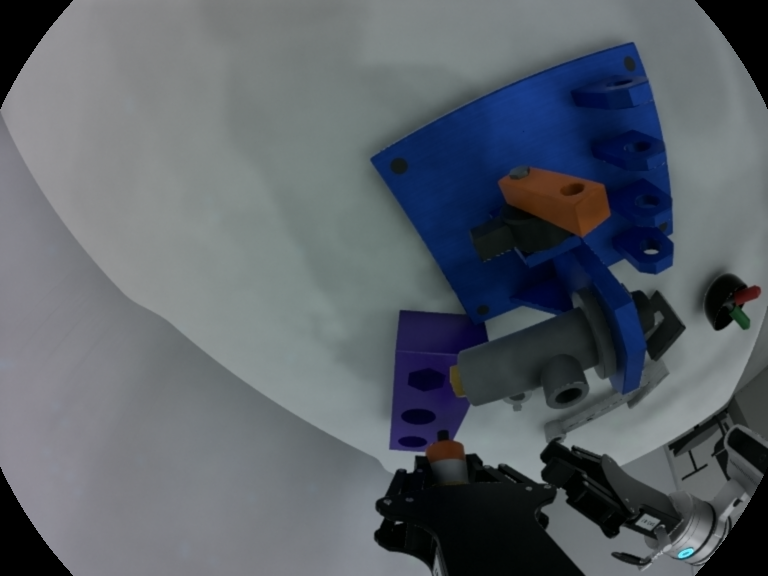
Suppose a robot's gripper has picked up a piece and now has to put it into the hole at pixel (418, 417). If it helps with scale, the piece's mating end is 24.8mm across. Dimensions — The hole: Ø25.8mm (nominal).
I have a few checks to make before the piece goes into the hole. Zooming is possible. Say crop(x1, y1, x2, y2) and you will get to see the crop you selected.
crop(380, 360, 510, 490)
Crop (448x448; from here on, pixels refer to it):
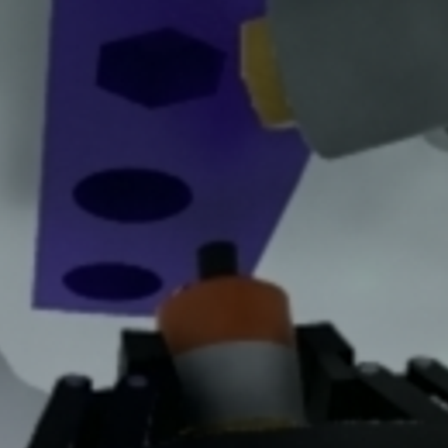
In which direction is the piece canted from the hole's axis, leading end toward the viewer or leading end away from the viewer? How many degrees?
Away, 3 degrees
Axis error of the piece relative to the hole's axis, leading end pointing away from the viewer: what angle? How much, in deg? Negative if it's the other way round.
3
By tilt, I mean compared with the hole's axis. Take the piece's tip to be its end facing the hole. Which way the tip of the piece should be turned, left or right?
It should be turned to the right.
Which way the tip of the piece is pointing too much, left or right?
It points too much to the left.
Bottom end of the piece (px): x=216, y=248
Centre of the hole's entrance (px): x=132, y=196
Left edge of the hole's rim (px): x=72, y=195
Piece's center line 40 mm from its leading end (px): x=232, y=423
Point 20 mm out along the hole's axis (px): x=128, y=279
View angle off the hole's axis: 62 degrees
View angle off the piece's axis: 62 degrees
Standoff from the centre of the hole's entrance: 11.8 mm
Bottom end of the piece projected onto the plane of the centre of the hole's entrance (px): x=216, y=200
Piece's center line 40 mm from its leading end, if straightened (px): x=214, y=427
